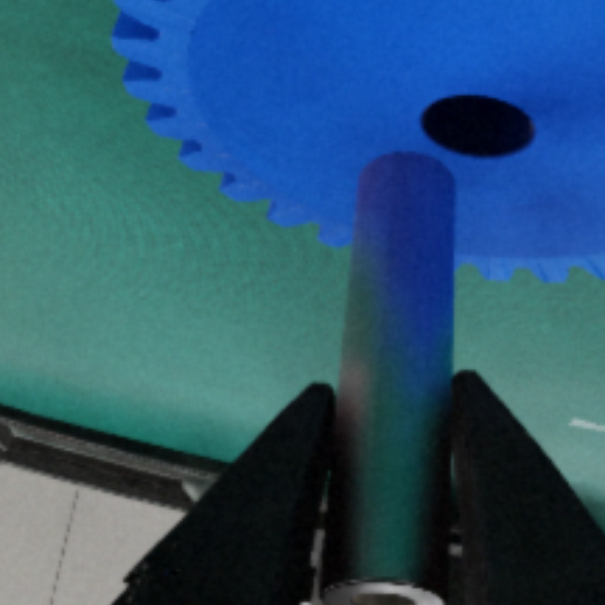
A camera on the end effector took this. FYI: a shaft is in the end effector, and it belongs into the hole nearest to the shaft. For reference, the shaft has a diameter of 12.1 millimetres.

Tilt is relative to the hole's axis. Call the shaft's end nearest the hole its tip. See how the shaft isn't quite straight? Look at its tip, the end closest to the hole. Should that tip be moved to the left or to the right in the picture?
Right
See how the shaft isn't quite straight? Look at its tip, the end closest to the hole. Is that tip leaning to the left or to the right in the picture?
Left
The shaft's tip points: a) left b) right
a
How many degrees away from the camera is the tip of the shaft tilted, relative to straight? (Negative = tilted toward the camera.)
14°
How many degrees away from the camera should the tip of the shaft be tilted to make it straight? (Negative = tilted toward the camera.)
-14°
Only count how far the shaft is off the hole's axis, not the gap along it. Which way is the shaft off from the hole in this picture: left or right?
left
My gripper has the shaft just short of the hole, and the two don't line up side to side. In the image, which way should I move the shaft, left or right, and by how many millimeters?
Right, 7.8 mm
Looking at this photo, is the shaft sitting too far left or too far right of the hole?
It's sitting too far left.
